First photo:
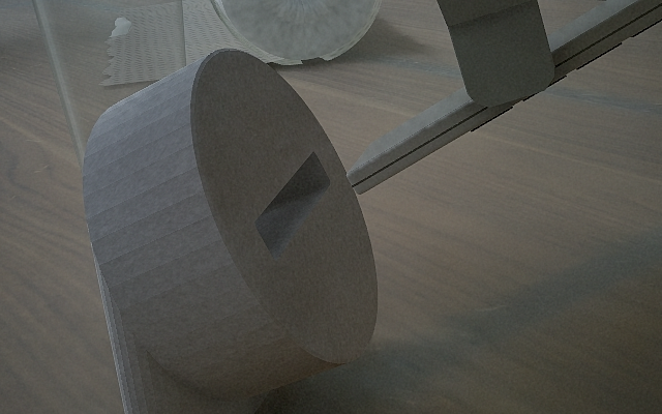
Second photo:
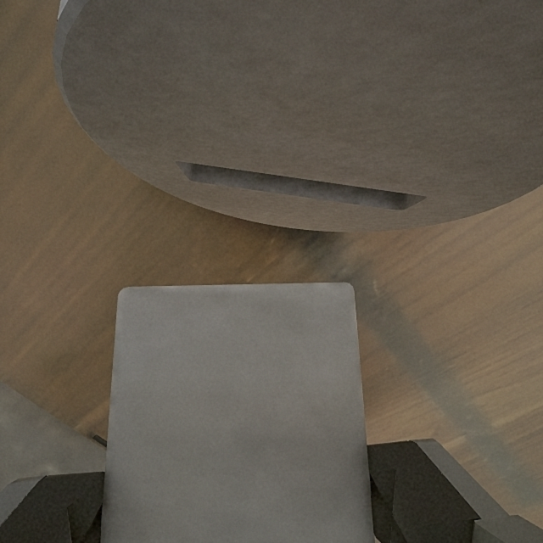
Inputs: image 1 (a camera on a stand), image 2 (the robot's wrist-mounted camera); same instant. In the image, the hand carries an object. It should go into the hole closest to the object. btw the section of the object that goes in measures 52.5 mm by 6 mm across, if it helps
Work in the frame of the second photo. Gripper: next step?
Swing the object's tail end 8 deg left and 5 deg farther from the camera, pivoting on its leading end. Twist it 6 deg counterclockwise, as seen from its tail end. Move the object 10 mm right and 3 mm farther from the camera. Then slide it straight in.
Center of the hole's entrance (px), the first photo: (296, 201)
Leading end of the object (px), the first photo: (361, 168)
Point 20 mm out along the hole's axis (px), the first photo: (359, 173)
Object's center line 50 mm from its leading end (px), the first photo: (537, 66)
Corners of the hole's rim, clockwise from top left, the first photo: (314, 150), (331, 182), (275, 262), (253, 223)
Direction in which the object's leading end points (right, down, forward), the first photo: [-0.84, 0.48, 0.26]
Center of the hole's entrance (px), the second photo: (298, 188)
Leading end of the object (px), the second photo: (244, 282)
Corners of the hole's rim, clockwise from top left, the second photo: (173, 160), (429, 196), (402, 211), (189, 180)
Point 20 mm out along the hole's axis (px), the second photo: (287, 268)
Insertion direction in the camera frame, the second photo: [0.14, -0.99, 0.04]
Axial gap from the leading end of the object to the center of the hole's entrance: 25 mm
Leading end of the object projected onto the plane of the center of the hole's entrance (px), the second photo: (259, 177)
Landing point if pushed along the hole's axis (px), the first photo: (281, 204)
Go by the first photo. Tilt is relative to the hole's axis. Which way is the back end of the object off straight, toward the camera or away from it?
Away from the camera, by 7°.
